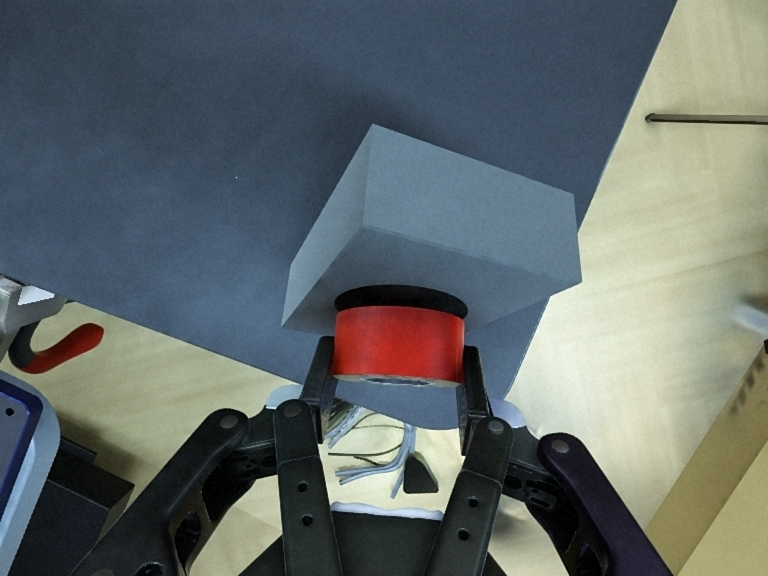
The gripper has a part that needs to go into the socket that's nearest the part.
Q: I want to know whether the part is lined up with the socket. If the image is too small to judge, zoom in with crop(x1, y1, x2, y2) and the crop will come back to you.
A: crop(250, 230, 520, 500)
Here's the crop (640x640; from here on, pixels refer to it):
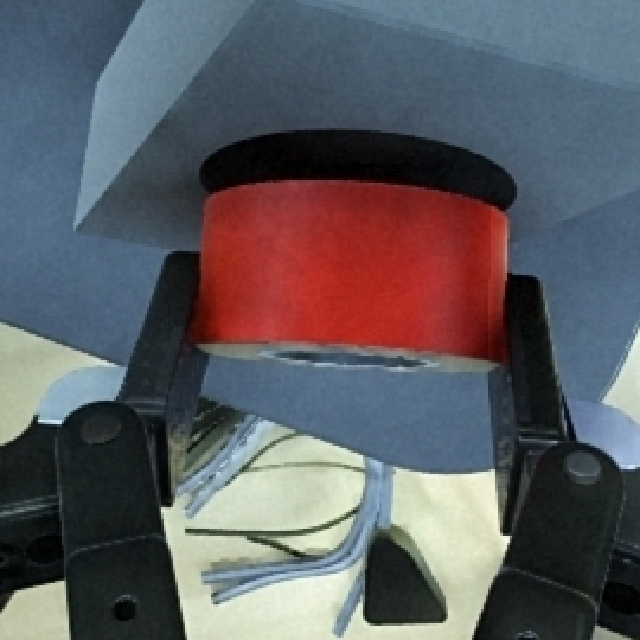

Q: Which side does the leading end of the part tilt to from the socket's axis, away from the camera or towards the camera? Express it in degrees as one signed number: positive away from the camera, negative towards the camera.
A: -6

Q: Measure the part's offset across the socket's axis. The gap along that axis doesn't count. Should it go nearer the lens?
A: Yes

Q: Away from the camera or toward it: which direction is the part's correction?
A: Toward the camera.
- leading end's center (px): (355, 214)
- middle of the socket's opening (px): (356, 189)
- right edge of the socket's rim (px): (515, 199)
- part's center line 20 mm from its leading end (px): (349, 332)
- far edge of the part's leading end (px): (354, 240)
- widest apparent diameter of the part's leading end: 303 px
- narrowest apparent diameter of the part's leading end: 61 px
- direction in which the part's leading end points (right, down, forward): [0.06, -0.96, 0.27]
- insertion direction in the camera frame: [0.07, -0.93, 0.37]
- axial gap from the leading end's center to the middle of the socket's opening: 2.7 mm
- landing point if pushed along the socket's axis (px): (356, 199)
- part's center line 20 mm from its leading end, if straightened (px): (348, 330)
